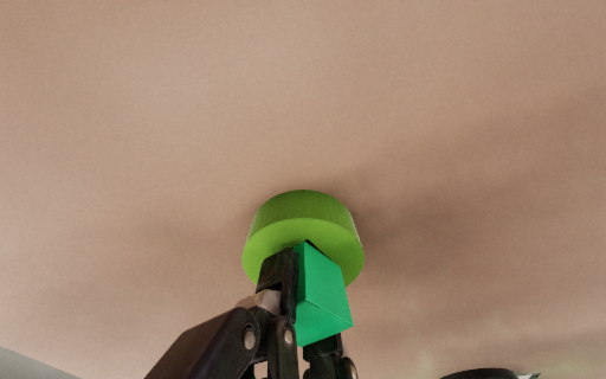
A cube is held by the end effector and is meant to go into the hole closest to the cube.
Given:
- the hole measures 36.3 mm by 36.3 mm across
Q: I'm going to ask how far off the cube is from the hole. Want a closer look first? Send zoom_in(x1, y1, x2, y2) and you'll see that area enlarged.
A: zoom_in(210, 200, 350, 340)
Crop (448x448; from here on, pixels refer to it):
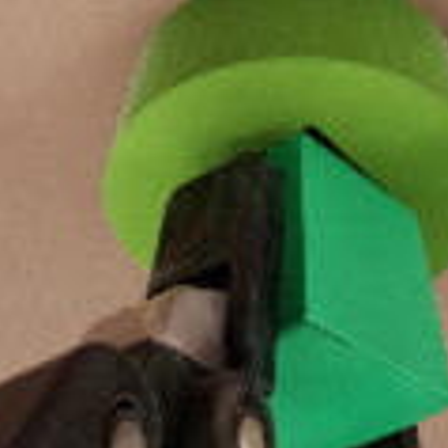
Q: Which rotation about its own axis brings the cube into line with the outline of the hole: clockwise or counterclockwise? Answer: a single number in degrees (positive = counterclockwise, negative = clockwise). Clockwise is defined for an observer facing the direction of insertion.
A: -5
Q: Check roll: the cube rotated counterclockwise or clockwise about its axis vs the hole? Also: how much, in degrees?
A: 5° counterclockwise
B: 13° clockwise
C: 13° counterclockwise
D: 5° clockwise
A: A
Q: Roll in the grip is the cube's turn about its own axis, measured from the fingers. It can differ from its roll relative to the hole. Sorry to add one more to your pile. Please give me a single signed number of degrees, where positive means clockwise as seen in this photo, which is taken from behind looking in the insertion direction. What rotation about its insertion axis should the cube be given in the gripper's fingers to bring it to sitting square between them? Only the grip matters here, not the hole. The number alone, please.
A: 7
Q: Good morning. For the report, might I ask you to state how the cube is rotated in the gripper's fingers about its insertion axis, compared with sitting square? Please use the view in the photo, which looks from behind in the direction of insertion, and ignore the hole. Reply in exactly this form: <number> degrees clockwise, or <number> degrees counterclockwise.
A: 7 degrees counterclockwise
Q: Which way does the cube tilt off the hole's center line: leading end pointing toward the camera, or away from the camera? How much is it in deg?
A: Away, 1°
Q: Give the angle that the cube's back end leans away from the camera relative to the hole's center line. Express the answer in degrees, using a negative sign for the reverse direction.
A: -1
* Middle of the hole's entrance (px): (298, 210)
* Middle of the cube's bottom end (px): (298, 216)
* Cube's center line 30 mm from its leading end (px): (303, 372)
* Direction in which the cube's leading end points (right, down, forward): [-0.03, -0.51, 0.86]
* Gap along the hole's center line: 0.26 cm
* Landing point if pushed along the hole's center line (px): (298, 205)
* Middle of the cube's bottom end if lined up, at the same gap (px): (298, 221)
